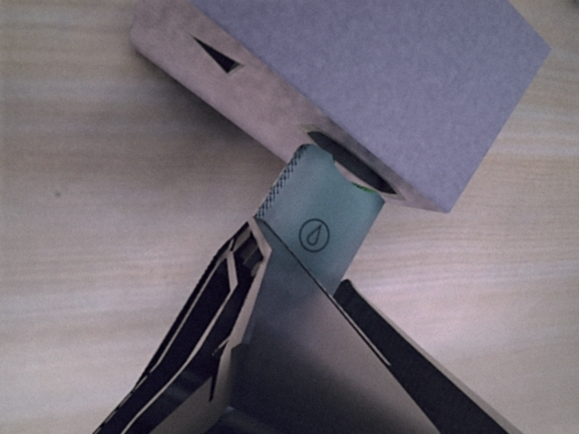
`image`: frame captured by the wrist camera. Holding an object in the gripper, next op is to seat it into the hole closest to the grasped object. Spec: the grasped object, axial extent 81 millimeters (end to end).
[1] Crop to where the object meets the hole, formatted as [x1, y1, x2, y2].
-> [250, 130, 440, 320]
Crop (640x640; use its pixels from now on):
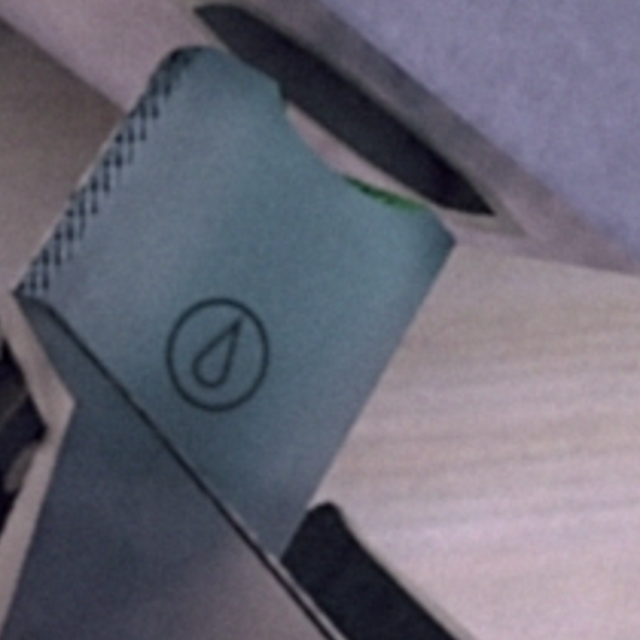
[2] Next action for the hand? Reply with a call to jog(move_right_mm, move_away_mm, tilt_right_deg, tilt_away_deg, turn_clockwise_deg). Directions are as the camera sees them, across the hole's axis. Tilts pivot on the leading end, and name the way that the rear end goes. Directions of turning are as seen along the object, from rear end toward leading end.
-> jog(0.6, 1.6, -2, 5, 0)
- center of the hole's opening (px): [344, 113]
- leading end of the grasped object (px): [311, 149]
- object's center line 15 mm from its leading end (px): [201, 330]
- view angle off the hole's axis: 75.9°
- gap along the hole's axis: 3.8 mm
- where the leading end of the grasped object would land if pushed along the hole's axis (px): [340, 103]
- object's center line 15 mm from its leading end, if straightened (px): [194, 328]
